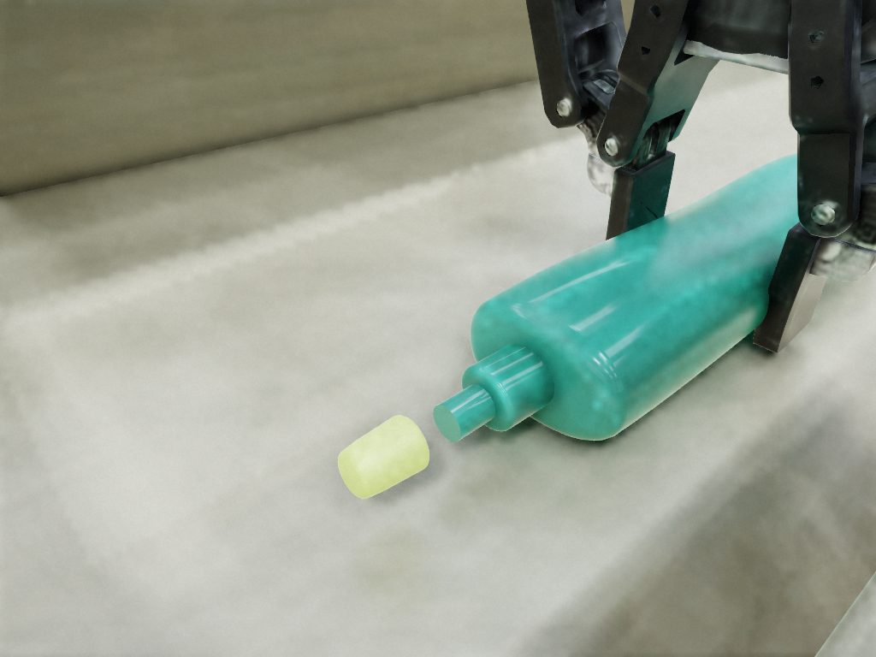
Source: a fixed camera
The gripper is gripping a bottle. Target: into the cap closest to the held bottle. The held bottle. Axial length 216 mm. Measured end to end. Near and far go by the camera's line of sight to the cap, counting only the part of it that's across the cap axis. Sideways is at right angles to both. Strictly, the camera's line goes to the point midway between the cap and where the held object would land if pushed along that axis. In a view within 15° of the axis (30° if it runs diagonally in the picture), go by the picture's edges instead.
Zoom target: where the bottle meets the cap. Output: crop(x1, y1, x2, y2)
crop(370, 340, 550, 520)
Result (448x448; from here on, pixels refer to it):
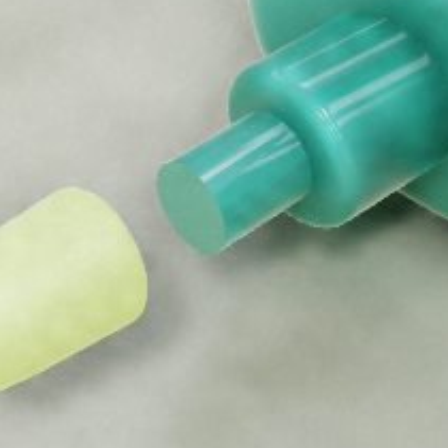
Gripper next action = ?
Move the bottle 0.5 mm up in the image and 1.6 mm toward the camera. Then slide it straight in.
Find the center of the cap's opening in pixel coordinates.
[104, 250]
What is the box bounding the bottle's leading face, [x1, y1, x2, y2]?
[156, 162, 225, 253]
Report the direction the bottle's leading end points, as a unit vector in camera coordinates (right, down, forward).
[-0.75, 0.37, -0.54]
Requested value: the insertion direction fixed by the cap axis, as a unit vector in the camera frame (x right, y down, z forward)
[-0.75, 0.35, -0.56]
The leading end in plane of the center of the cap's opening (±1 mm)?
no
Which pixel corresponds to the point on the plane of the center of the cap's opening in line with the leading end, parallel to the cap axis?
[99, 261]
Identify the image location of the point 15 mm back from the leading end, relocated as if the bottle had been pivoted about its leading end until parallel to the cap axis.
[315, 135]
